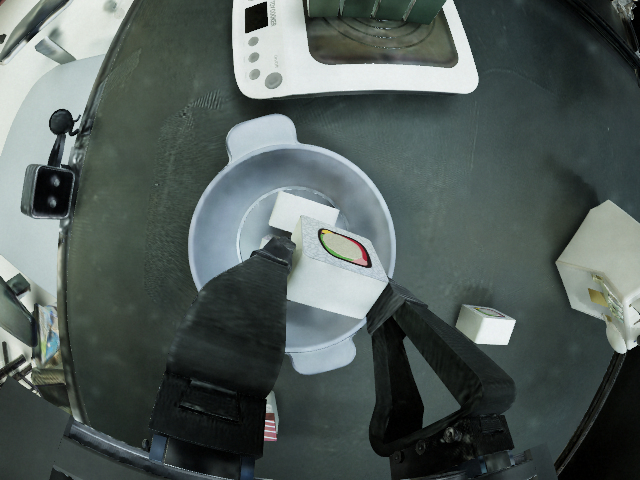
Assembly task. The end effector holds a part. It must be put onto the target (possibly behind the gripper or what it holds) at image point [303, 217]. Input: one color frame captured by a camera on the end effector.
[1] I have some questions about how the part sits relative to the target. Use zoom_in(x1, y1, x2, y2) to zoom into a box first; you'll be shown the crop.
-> zoom_in(240, 160, 430, 350)
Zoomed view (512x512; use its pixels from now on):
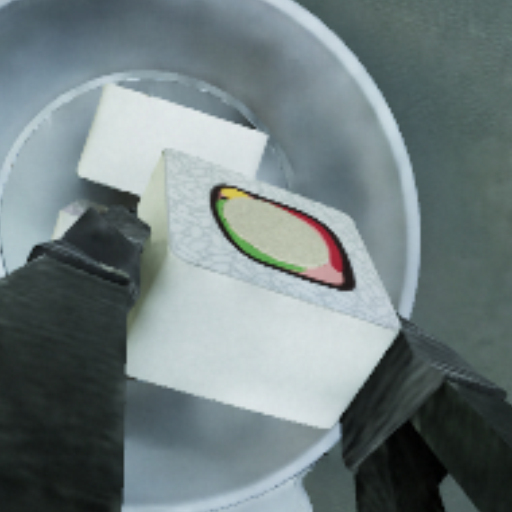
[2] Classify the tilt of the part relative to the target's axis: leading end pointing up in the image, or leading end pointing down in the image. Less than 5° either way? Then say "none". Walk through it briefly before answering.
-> Leading end at (208, 228)
50 mm back along its center line: (234, 390)
If it were straight, that would be at (222, 267)
The difference has a component of 130.0 px down in the image
At about 6.58 px/mm, that's 130.0 / 6.58 = 19.8 mm
Its rear end leans asin(19.8 / 50) = 23° that way, so its leading end points up in the image
Final answer: Up
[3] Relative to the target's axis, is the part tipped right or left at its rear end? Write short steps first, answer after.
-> Leading end at (208, 228)
50 mm back along its center line: (234, 390)
If it were straight, that would be at (222, 267)
The difference has a component of 13.8 px right
At about 6.8 px/mm, that's 13.8 / 6.8 = 2.0 mm
Its rear end leans asin(2.0 / 50) = 2° that way, so its leading end points left
Final answer: Right
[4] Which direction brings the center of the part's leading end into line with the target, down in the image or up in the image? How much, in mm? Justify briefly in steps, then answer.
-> Leading end at (208, 228), target at (170, 154)
Gap along the axis ≈ 7.2 mm
Pushed straight on, it lands at (207, 224)
Its miss has a component of 70.7 px down in the image
Scale that way ≈ 4.64 px/mm
Offset = 70.7 / 4.64 = 15.2 mm
Final answer: Up, 15.2 mm
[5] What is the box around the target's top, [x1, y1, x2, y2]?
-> [76, 81, 265, 226]
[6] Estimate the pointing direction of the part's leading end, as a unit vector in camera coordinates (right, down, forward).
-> [-0.09, -0.48, 0.87]
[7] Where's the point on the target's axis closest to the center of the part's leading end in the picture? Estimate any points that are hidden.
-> (170, 154)
